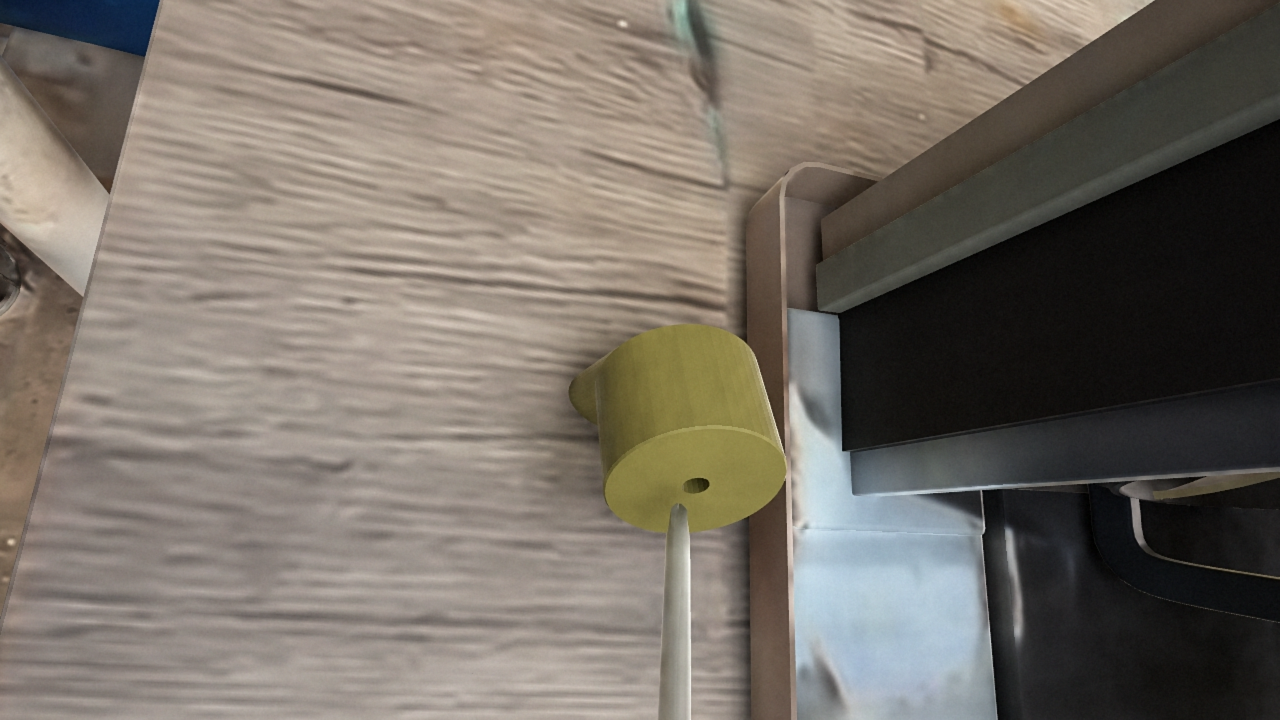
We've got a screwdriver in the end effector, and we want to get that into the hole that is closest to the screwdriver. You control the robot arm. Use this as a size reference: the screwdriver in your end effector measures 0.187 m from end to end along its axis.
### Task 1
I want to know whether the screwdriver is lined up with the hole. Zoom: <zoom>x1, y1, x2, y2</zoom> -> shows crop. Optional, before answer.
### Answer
<zoom>540, 440, 770, 670</zoom>
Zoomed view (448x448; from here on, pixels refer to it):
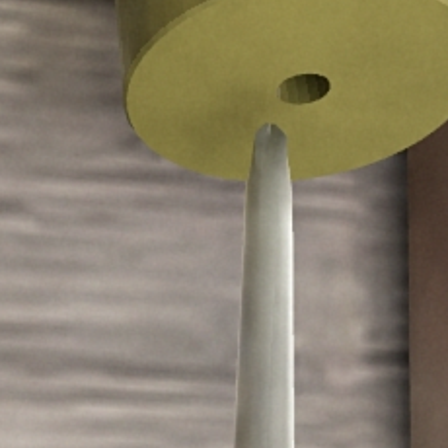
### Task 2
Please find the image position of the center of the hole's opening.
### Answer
[303, 89]
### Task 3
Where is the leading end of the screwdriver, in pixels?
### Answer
[269, 127]
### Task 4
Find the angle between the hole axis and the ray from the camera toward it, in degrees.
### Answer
57
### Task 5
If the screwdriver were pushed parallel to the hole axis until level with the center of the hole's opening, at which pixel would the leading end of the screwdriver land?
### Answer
[265, 101]
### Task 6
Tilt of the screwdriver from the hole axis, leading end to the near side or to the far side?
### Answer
far side
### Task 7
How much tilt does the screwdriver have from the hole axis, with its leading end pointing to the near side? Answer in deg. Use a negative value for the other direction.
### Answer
-25
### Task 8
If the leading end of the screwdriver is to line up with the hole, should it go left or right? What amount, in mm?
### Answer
4.5 mm right
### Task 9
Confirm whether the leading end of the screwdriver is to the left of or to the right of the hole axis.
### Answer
left
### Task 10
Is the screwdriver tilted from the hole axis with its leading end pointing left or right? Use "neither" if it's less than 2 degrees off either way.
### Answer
right
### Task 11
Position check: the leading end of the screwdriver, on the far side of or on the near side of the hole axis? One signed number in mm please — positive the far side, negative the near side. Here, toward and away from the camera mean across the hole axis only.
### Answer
+1.2
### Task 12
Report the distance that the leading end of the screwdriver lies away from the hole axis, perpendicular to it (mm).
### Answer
4.7
